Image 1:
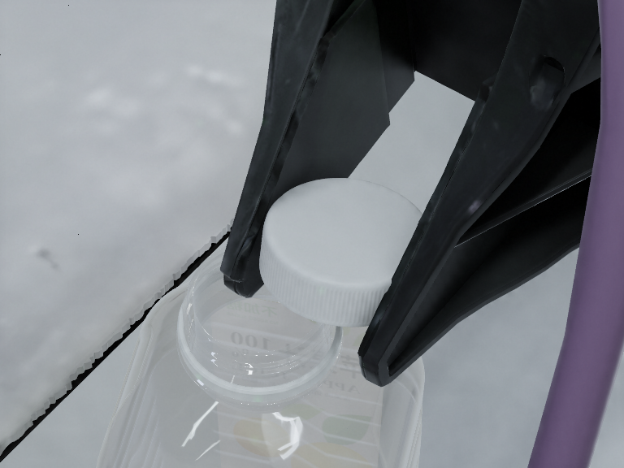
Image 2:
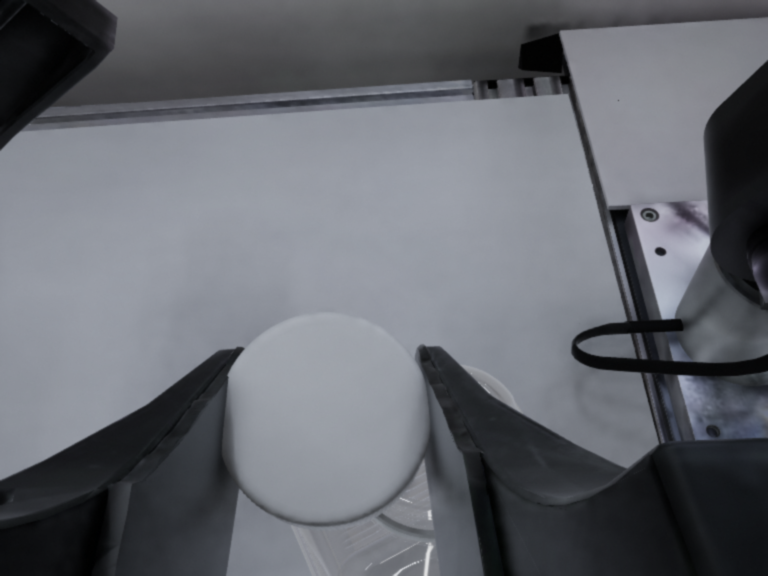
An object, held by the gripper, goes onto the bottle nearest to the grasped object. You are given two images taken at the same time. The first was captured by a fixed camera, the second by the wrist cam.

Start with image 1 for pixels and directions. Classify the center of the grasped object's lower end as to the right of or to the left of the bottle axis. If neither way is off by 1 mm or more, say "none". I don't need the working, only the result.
right
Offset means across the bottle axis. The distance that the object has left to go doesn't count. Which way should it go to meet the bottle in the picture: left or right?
Left
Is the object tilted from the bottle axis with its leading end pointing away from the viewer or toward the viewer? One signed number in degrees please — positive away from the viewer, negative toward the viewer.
-13
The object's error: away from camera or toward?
Toward the camera.
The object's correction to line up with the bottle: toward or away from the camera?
Away
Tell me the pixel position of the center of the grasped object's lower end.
(343, 269)
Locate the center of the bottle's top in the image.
(258, 296)
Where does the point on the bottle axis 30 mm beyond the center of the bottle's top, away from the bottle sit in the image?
(256, 222)
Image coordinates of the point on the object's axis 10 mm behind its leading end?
(347, 237)
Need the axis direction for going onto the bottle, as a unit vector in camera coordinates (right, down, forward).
[0.00, 0.59, 0.81]
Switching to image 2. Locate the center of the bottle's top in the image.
(430, 429)
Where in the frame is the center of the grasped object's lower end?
(328, 424)
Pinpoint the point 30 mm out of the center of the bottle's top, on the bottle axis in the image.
(429, 366)
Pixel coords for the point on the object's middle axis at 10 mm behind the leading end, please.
(324, 414)
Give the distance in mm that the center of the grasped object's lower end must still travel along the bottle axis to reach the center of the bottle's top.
21.2 mm
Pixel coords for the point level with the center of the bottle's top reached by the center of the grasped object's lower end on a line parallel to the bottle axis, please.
(340, 463)
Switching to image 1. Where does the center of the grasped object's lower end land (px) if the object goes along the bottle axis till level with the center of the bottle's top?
(342, 320)
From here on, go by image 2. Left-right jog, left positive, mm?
-20.9 mm
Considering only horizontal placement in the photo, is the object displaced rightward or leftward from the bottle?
It's displaced leftward.
